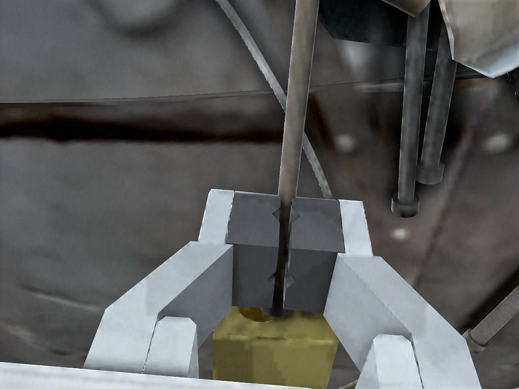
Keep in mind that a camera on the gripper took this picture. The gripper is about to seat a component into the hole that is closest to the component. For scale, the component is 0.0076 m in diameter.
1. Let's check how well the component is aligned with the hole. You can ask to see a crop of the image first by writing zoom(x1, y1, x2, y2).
zoom(200, 170, 380, 350)
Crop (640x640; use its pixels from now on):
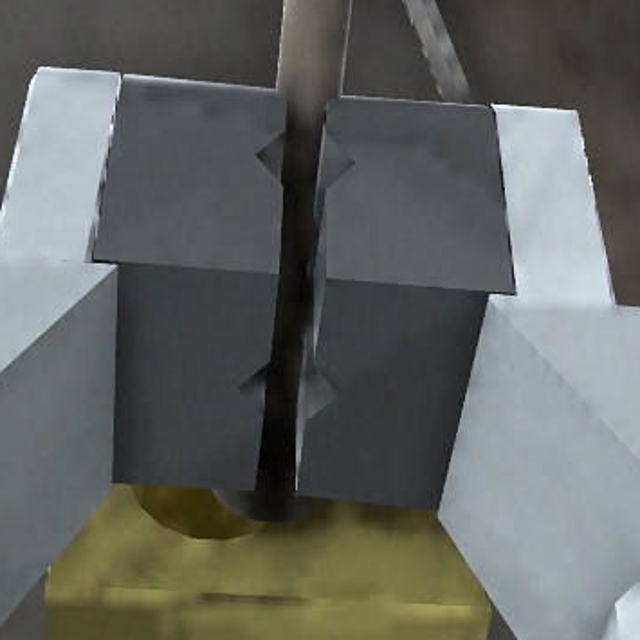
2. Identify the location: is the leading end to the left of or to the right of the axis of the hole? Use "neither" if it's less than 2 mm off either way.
right
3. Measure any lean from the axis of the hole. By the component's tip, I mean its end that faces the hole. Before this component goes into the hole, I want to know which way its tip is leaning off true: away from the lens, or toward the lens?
Toward the lens
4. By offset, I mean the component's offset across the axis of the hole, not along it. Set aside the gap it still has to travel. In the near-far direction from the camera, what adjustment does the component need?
Move it farther from the camera.
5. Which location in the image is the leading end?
(267, 481)
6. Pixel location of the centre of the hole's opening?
(211, 473)
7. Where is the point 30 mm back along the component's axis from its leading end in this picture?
(310, 77)
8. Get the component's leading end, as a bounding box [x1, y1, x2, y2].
[209, 442, 325, 523]
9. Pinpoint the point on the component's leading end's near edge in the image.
(263, 522)
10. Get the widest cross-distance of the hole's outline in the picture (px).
166 px
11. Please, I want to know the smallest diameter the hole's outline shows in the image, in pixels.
128 px
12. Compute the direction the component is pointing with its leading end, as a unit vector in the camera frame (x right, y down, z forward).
[-0.07, 0.88, 0.47]
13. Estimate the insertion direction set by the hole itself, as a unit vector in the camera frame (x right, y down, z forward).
[-0.06, 0.80, 0.59]
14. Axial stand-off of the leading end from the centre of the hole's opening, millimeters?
3.6 mm
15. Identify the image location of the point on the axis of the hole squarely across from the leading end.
(214, 437)
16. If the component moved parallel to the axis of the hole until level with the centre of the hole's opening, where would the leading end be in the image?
(262, 517)
